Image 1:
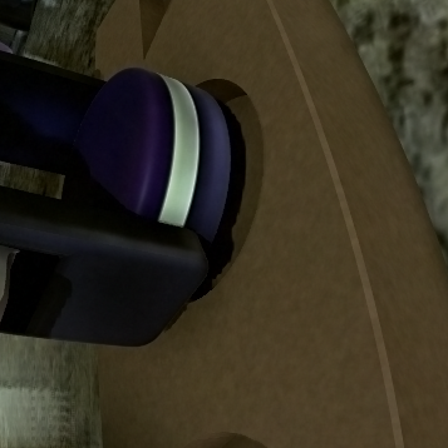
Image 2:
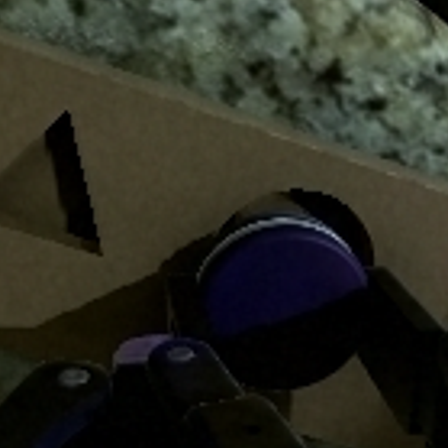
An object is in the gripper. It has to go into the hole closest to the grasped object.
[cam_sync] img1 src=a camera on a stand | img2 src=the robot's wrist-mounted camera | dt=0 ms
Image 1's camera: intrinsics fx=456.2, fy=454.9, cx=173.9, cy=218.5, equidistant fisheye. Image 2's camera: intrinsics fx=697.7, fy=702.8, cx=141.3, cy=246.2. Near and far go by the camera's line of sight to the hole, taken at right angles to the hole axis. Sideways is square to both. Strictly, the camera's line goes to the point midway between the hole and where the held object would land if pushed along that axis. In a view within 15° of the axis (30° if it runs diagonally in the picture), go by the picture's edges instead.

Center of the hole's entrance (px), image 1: (185, 188)
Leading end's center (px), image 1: (165, 191)
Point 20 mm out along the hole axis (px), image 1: (77, 162)
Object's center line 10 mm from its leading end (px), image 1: (116, 179)
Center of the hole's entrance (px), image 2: (289, 272)
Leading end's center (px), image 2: (272, 290)
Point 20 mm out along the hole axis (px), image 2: (310, 307)
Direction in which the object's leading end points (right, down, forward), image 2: [-0.02, -0.34, 0.94]
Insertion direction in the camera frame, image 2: [-0.02, -0.34, 0.94]
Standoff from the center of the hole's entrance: 0.6 mm
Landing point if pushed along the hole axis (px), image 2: (271, 289)
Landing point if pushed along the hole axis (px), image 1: (167, 191)
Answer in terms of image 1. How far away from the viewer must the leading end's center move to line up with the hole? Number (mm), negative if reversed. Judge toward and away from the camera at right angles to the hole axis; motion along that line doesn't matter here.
-5.9
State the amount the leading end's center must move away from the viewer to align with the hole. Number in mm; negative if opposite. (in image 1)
-5.9
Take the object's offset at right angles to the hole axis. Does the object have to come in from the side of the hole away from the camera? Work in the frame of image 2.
Yes
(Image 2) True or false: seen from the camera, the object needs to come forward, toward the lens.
True
